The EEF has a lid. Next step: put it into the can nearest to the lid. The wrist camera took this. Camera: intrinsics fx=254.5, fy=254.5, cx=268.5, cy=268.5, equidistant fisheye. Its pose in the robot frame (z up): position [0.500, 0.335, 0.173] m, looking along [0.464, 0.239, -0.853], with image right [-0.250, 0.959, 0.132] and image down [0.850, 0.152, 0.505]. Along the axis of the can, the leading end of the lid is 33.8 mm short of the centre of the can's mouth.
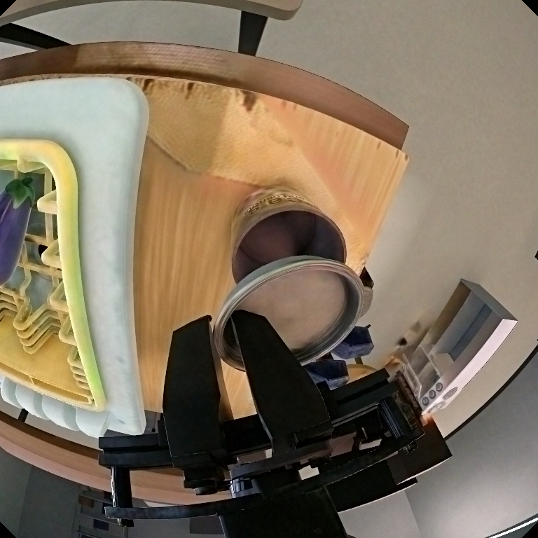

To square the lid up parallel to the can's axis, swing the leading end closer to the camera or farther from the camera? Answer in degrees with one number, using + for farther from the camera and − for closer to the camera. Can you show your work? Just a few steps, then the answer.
If it were straight, the lid would be seen about 42° from end-on
It's seen about 51° from end-on
Its rear end leans 51 - 42 = 9° farther from the camera, so its leading end points closer to the camera
=> 9
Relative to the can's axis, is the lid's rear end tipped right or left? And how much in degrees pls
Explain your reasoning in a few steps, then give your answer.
Leading end at (287, 313)
10 mm back along its center line: (296, 330)
If it were straight, that would be at (292, 329)
The difference has a component of 2.9 px right
At about 2.53 px/mm, that's 2.9 / 2.53 = 1.1 mm
Its rear end leans asin(1.1 / 10) = 6° that way, so its leading end points left
=> Right, 6 degrees
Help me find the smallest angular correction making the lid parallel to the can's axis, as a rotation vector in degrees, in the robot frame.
[10, -3, 0]
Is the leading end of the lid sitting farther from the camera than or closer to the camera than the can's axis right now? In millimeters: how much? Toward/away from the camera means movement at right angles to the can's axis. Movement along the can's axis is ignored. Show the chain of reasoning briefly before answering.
Leading end at (287, 313), can at (291, 264)
Gap along the axis ≈ 33.8 mm
Pushed straight in, it lands at (275, 272)
Its miss has a component of 1.8 px farther from the camera
Scale that way ≈ 1.6 px/mm
Offset = 1.8 / 1.6 = 1.1 mm
=> Farther, 1.1 mm
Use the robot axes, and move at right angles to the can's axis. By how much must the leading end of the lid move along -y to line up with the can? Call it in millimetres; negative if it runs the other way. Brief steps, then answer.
Move right ≈ 9.4 mm, along [-0.55, 0.84, 0.00]
Move farther from the camera ≈ -1.1 mm, along [0.84, 0.55, 0.00]
y: 9.4 × 0.84 + -1.1 × 0.55 = 7.3 mm
=> -7.3
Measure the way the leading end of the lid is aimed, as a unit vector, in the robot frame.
[-0.06, -0.18, -0.98]
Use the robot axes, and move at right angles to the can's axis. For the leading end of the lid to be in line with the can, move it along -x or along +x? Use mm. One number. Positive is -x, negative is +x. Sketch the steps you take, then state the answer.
Move right ≈ 9.4 mm, along [-0.55, 0.84, 0.00]
Move farther from the camera ≈ -1.1 mm, along [0.84, 0.55, 0.00]
x: 9.4 × -0.55 + -1.1 × 0.84 = -6.1 mm
=> 6.1
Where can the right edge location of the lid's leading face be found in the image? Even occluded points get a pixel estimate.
(348, 285)
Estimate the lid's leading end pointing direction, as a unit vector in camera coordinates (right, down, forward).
[-0.28, -0.57, 0.77]
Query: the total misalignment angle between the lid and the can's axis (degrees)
11 degrees
